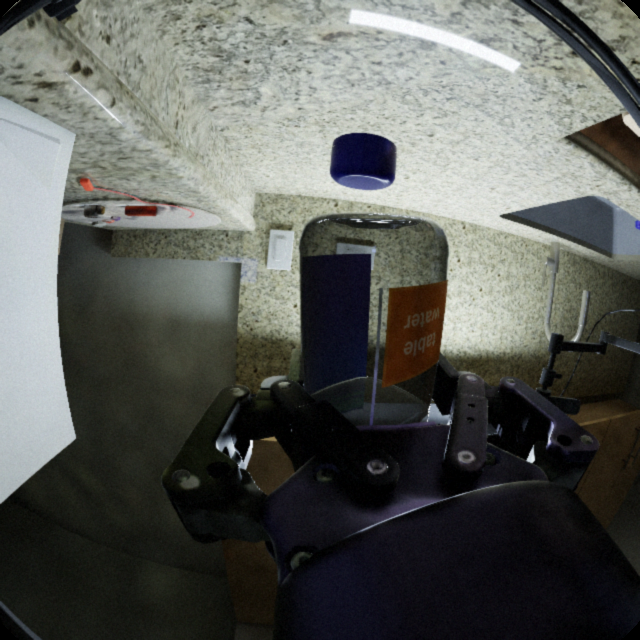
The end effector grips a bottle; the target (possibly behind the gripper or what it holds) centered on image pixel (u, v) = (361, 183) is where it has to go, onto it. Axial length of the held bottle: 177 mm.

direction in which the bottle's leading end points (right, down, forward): [0.00, -0.96, -0.29]
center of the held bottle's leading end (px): x=375, y=215
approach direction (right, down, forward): [0.10, -0.98, -0.16]
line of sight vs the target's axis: 73°
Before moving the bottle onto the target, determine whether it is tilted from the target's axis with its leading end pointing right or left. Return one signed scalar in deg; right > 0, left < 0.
-4
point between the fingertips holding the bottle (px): x=363, y=360
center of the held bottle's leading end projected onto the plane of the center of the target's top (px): x=377, y=184
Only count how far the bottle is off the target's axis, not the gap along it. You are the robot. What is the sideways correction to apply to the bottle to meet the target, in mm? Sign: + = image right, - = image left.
-8 mm
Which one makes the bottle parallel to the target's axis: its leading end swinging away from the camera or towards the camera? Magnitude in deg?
away, 9°
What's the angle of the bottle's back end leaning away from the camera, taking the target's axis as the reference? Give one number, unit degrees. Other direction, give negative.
+9
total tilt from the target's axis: 10°
